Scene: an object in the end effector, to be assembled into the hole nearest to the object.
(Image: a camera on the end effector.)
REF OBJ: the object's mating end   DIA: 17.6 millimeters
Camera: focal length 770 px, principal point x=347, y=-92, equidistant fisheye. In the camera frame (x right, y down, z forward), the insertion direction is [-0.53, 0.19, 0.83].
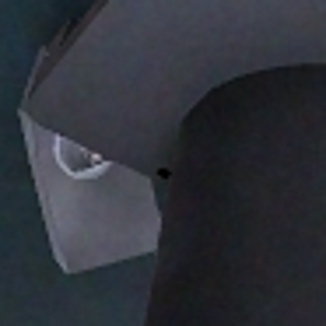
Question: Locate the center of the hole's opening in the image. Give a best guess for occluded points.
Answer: x=84, y=148
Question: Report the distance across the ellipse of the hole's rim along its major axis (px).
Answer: 53 px
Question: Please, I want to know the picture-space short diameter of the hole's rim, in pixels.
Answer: 51 px
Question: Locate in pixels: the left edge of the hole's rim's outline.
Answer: x=58, y=147
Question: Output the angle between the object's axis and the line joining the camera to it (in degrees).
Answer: 40.1°
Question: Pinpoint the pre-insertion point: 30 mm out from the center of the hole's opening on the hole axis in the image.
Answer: x=103, y=156
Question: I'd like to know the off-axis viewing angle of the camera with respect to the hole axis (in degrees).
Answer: 13.7°
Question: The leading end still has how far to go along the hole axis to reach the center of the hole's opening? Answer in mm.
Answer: Unclear when looking along the axis: probably 0 to 24 mm. A side view would help.
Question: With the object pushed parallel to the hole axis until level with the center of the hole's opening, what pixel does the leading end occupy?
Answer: x=85, y=150
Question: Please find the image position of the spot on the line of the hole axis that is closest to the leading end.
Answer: x=93, y=151
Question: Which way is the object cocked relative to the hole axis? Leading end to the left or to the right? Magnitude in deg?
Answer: Can't tell exactly from this view: probably between 67.0° left and 9.0° right. A closer look or another angle would help.
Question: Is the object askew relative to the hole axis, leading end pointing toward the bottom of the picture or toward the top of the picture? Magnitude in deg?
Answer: Can't tell exactly from this view: probably between 5.0° up and 71.0° down. A closer look or another angle would help.
